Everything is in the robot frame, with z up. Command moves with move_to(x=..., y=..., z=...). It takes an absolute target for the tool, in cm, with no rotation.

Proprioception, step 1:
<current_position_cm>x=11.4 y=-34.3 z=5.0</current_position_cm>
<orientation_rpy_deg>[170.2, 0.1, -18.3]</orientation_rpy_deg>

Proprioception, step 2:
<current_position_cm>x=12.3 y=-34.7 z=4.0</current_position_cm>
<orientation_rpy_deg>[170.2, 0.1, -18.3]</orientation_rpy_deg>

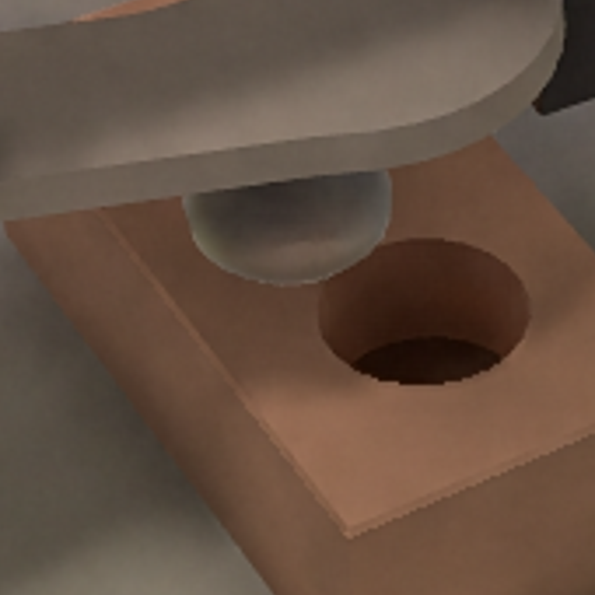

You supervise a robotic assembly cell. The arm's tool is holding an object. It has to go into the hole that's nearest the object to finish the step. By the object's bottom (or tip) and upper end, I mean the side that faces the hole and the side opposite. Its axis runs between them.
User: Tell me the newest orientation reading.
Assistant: [170.2, 0.1, -18.3]
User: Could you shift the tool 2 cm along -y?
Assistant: move_to(x=12.3, y=-36.7, z=4.0)
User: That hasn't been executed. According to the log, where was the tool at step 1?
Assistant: x=11.4 y=-34.3 z=5.0
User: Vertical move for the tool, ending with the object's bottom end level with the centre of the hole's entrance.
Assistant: move_to(x=12.3, y=-34.7, z=2.8)
